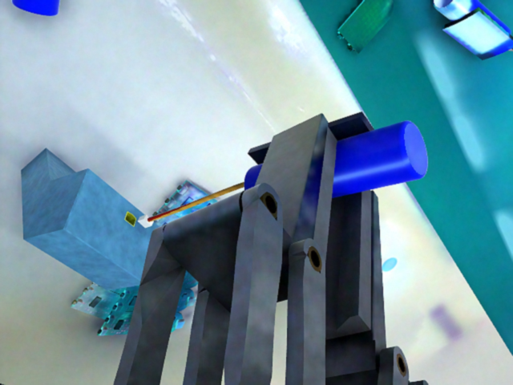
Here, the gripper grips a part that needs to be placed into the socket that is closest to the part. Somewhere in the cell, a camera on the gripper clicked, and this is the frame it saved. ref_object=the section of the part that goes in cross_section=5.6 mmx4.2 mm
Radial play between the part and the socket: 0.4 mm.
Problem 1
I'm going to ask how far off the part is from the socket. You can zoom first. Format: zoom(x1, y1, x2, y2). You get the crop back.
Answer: zoom(100, 170, 200, 270)
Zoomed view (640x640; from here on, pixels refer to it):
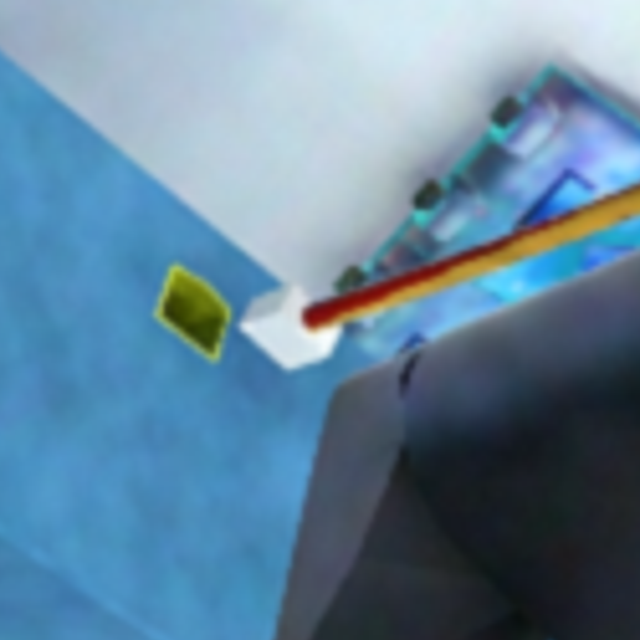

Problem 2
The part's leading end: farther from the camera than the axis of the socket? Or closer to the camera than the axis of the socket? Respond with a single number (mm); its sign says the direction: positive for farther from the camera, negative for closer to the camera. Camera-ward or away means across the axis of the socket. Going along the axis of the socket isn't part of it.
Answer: +1.7

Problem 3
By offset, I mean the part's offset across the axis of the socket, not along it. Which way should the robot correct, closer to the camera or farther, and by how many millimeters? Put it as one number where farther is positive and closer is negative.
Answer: -1.7 mm

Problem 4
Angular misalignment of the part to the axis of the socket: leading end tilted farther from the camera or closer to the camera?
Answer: farther

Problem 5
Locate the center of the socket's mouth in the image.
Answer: [195, 310]

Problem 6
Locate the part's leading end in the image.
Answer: [271, 331]

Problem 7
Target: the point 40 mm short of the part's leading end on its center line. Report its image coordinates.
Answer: [610, 245]

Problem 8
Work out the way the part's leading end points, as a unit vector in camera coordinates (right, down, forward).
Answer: [-0.75, 0.19, 0.63]

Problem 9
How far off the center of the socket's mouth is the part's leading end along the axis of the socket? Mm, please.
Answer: 5.5 mm

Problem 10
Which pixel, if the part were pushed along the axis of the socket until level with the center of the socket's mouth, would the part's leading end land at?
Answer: [218, 344]

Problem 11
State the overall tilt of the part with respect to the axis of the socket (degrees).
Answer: 12 deg
